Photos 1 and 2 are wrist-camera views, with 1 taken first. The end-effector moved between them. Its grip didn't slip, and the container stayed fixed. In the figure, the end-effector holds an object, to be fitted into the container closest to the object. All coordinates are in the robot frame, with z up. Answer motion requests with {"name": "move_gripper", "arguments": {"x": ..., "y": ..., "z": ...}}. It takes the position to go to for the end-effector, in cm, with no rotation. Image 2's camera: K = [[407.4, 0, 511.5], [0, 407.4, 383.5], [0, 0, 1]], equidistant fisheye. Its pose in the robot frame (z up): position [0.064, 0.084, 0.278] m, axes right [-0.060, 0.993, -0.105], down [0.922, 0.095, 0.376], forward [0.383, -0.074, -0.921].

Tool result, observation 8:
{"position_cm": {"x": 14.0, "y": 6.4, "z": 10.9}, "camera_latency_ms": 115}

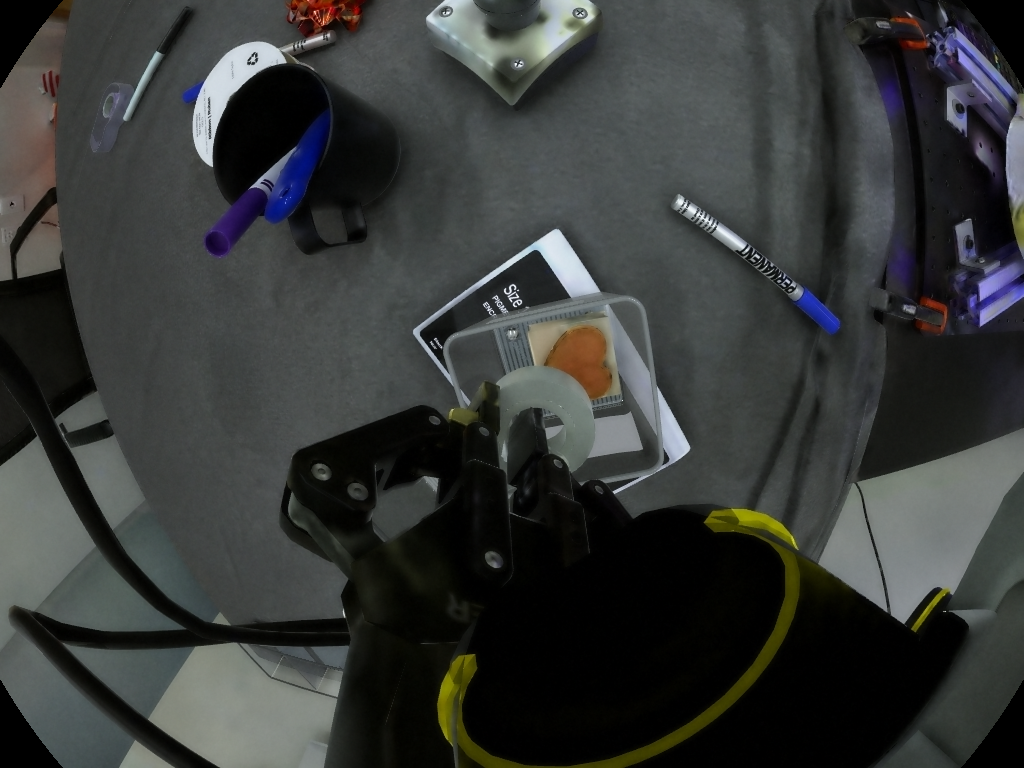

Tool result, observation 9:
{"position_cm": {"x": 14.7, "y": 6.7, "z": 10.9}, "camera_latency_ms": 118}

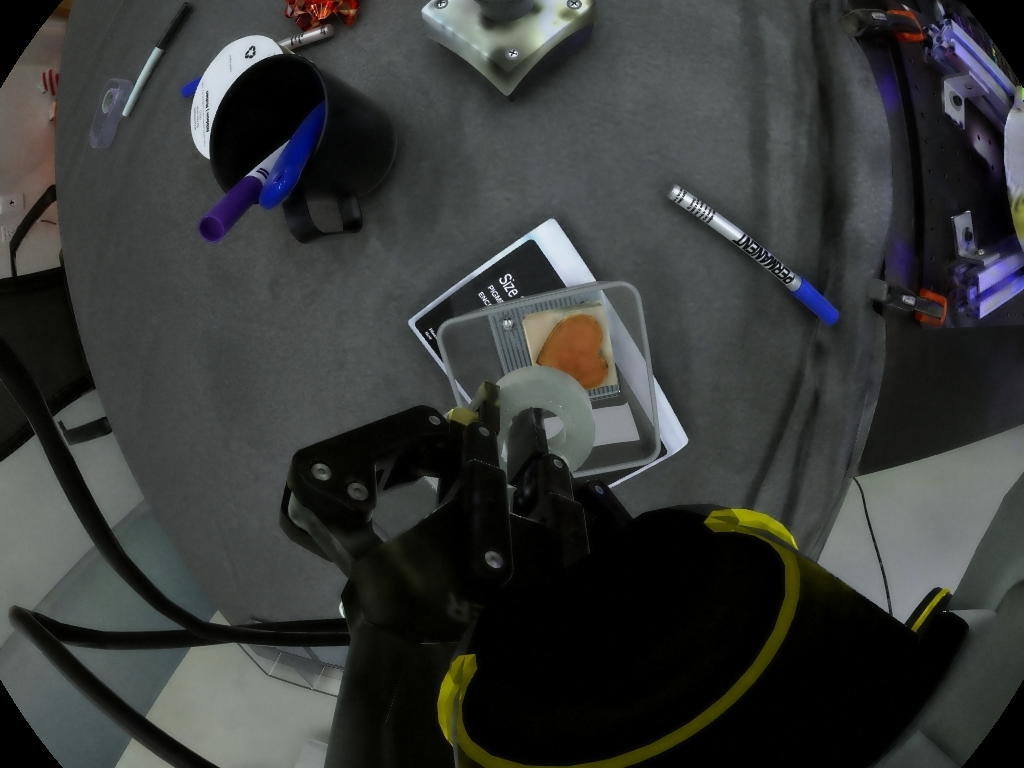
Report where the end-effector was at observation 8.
{"x": 14.0, "y": 6.4, "z": 10.9}

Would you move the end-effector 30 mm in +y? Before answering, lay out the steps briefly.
Now at {"x": 14.7, "y": 6.7, "z": 10.9}
Move by {"x": 0.0, "y": 3.0, "z": 0.0}
x: 14.7 + 0.0 = 14.7
y: 6.7 + 3.0 = 9.7
z: 10.9 + 0.0 = 10.9
Answer: {"name": "move_gripper", "arguments": {"x": 14.7, "y": 9.7, "z": 10.9}}

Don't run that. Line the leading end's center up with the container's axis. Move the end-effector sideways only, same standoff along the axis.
{"name": "move_gripper", "arguments": {"x": 13.7, "y": 7.4, "z": 10.9}}
